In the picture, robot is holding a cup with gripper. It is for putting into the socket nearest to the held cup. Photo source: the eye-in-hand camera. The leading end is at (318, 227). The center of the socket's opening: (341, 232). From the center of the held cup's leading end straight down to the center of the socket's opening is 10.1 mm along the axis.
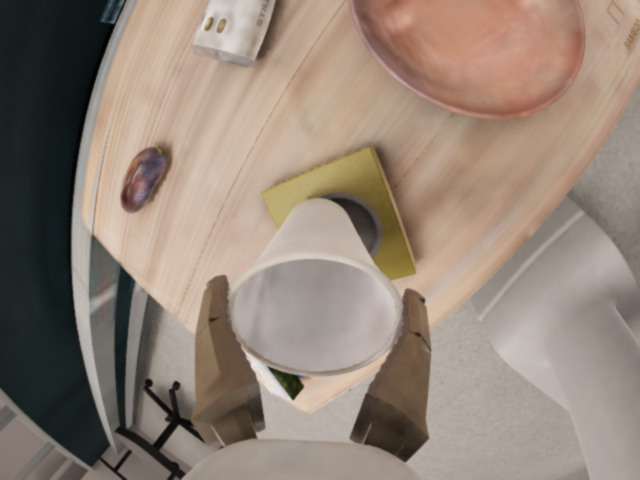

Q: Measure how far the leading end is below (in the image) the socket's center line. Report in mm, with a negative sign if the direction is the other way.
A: -7.1
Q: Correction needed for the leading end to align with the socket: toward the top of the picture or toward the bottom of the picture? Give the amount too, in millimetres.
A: 7.1 mm down
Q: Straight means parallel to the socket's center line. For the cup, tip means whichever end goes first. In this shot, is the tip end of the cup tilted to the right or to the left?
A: It's tilted to the left.
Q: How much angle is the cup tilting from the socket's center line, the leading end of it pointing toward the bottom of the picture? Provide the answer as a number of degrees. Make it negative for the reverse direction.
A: -7
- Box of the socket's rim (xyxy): [307, 198, 376, 265]
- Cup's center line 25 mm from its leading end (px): (318, 240)
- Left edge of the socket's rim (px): (307, 229)
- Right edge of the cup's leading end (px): (350, 226)
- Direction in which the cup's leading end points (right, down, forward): [0.01, -0.50, 0.86]
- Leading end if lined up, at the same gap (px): (338, 236)
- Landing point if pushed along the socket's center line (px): (321, 224)
